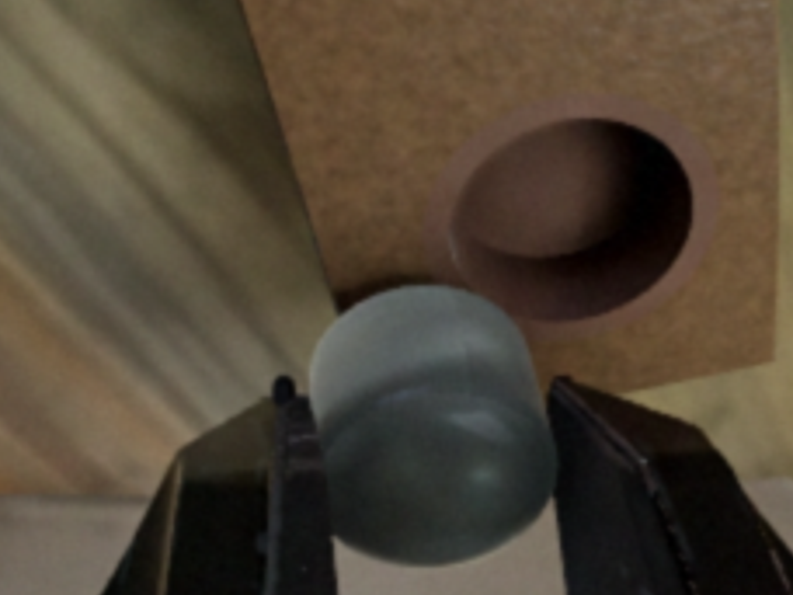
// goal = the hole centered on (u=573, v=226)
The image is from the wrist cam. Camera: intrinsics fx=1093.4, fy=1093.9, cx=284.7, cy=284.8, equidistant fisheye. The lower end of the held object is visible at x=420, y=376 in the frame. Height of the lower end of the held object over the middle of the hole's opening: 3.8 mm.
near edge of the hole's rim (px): x=557, y=121
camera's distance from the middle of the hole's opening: 10.3 cm
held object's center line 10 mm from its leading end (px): x=429, y=441
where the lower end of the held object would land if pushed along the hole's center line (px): x=417, y=350
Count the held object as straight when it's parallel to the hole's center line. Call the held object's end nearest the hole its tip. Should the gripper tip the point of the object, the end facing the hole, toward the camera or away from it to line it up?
Toward the camera
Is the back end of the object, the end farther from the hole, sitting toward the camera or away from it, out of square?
Toward the camera
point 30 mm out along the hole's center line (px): x=648, y=468
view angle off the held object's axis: 37°
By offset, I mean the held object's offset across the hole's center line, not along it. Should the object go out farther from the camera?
No
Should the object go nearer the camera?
Yes
